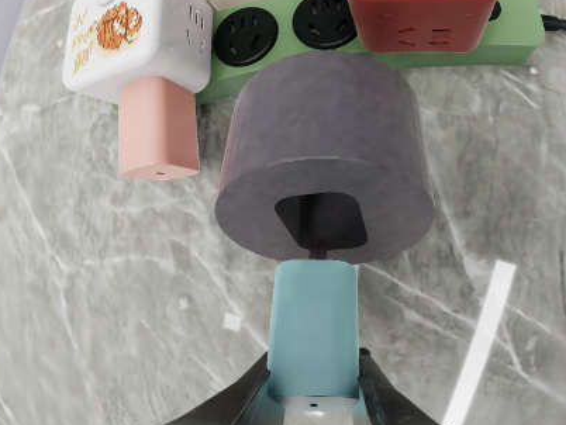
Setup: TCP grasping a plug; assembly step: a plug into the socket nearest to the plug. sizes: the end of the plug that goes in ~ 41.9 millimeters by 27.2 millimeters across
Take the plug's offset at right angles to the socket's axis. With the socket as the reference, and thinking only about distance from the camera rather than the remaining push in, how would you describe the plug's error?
Further from the camera than the target

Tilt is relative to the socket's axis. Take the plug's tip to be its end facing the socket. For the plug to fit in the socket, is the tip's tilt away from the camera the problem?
Yes

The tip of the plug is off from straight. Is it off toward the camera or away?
away

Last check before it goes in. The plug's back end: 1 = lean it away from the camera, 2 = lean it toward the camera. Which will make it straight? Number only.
1

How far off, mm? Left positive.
2.0 mm

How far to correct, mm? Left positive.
-2.0 mm

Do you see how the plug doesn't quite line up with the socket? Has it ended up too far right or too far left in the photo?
It's ended up too far left.

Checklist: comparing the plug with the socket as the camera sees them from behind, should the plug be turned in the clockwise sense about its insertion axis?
No

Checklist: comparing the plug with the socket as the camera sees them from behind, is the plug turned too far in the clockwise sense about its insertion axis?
Yes

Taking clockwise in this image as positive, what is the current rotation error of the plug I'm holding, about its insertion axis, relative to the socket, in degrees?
+13°
